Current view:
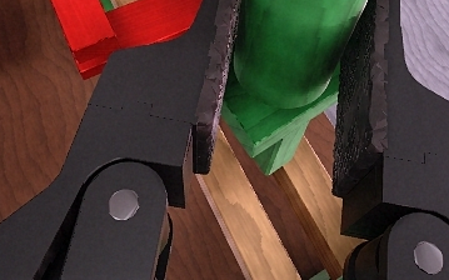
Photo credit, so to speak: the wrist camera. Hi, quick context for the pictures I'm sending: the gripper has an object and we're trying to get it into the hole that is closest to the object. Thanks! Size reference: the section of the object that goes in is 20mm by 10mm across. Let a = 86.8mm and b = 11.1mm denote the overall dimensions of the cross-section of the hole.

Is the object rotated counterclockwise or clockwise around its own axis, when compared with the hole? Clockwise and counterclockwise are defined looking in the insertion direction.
counterclockwise
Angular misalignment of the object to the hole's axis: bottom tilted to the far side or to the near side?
near side
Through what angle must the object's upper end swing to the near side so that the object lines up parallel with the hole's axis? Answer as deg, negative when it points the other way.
+4
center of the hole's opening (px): [249, 145]
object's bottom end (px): [259, 141]
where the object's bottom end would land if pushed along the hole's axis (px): [258, 144]
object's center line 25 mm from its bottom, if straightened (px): [269, 109]
